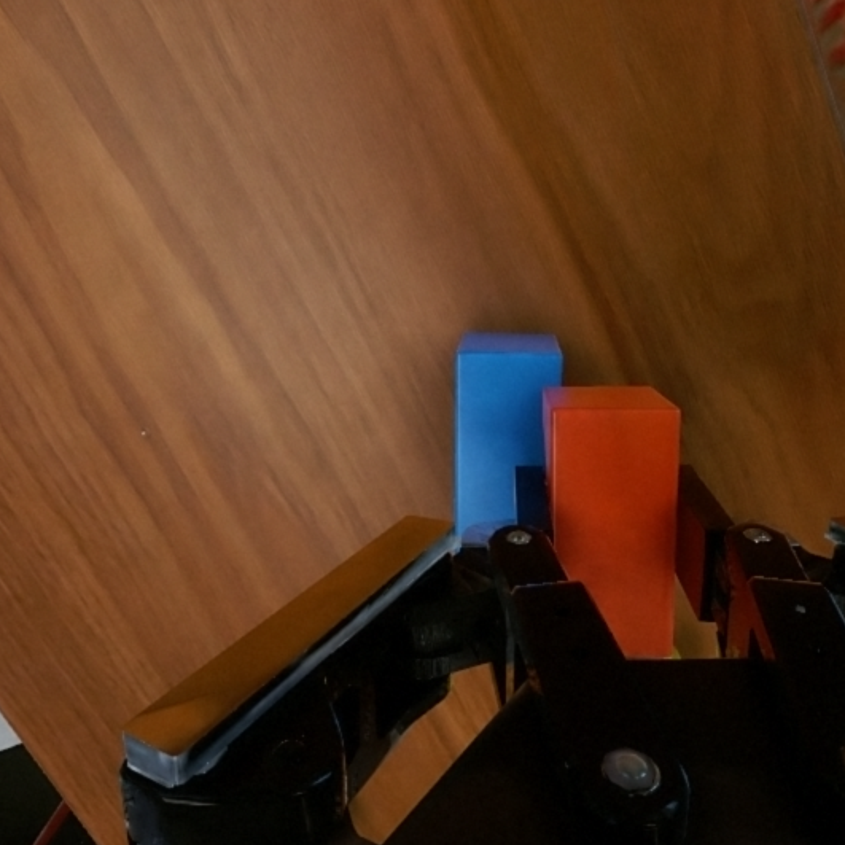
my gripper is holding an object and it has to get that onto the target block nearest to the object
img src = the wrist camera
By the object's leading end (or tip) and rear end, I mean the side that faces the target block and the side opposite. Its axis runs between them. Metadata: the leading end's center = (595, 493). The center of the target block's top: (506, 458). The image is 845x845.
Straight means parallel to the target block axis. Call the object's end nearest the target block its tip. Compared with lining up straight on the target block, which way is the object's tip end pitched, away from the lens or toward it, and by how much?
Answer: Away from the lens, 5.7°

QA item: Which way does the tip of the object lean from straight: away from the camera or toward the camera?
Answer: The tip leans 5.7° away from the camera.

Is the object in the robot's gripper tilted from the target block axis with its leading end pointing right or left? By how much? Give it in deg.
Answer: 1.4° left

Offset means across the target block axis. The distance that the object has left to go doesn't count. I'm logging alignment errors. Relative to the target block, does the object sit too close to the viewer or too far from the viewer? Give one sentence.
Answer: It sits too far from the viewer.

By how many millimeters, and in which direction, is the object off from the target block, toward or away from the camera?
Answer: 11.9 mm away from the camera

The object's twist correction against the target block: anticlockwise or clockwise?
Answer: The twist correction is clockwise.

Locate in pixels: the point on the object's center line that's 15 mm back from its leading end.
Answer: (603, 514)

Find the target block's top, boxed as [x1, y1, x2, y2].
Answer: [453, 350, 564, 559]

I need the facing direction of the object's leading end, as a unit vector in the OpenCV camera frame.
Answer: [-0.01, -0.12, 0.99]

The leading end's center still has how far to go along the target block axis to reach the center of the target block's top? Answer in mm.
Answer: 4.4 mm

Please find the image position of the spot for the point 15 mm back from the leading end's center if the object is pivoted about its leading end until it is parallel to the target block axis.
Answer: (602, 519)

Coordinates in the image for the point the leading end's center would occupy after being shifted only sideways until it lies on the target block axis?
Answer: (506, 465)

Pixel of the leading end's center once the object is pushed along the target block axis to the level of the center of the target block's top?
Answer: (593, 487)

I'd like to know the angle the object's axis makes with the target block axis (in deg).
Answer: 5.9
